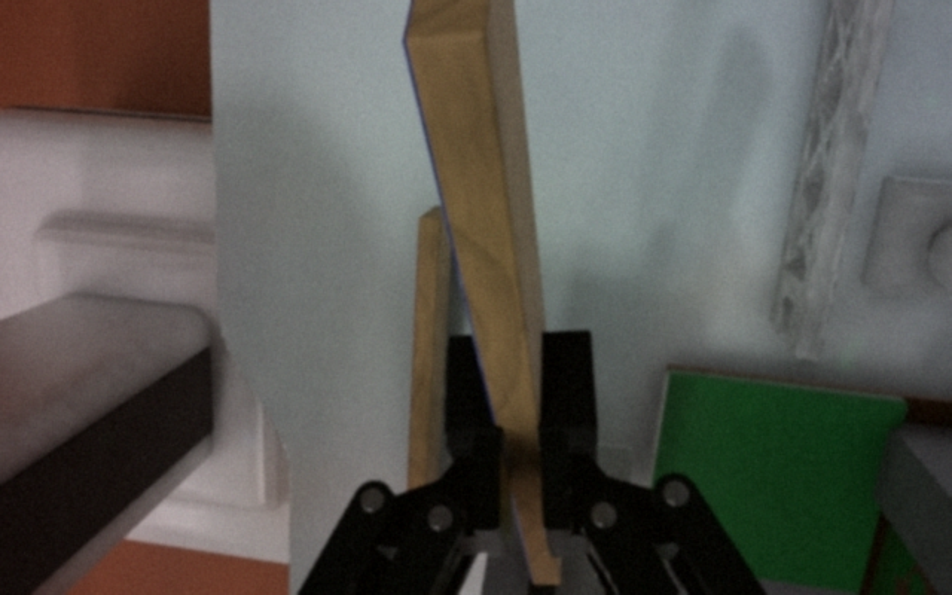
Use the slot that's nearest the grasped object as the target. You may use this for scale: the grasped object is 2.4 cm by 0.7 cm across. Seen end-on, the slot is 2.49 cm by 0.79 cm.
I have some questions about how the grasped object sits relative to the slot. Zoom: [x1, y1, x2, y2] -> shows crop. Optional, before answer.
[370, 205, 760, 595]
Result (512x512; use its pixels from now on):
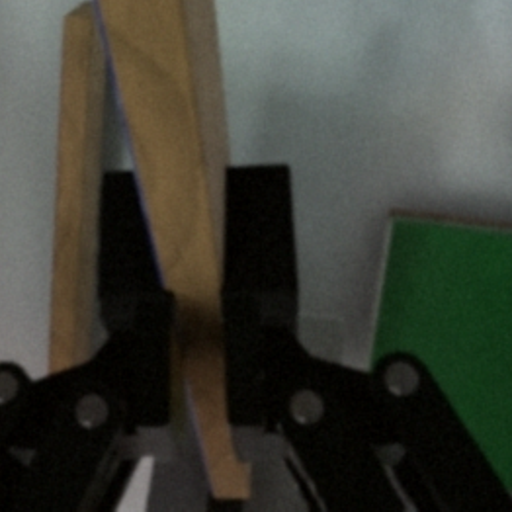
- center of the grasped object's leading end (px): (232, 433)
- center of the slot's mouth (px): (230, 454)
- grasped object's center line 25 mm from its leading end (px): (224, 382)
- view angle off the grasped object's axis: 19°
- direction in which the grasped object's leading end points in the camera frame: [0.13, 0.59, 0.80]
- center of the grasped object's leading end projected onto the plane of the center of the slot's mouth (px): (230, 454)
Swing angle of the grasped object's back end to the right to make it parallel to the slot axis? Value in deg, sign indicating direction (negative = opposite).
+5
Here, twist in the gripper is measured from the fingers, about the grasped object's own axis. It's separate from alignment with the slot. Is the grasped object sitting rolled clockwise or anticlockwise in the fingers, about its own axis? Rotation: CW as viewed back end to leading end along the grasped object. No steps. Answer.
clockwise
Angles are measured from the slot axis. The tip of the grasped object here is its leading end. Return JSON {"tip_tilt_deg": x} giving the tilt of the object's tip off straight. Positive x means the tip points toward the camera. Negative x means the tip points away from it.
{"tip_tilt_deg": -5}
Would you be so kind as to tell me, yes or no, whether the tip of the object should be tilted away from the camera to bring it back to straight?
No
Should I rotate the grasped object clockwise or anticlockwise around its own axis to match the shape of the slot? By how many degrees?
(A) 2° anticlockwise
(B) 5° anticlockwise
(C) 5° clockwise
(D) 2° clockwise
C
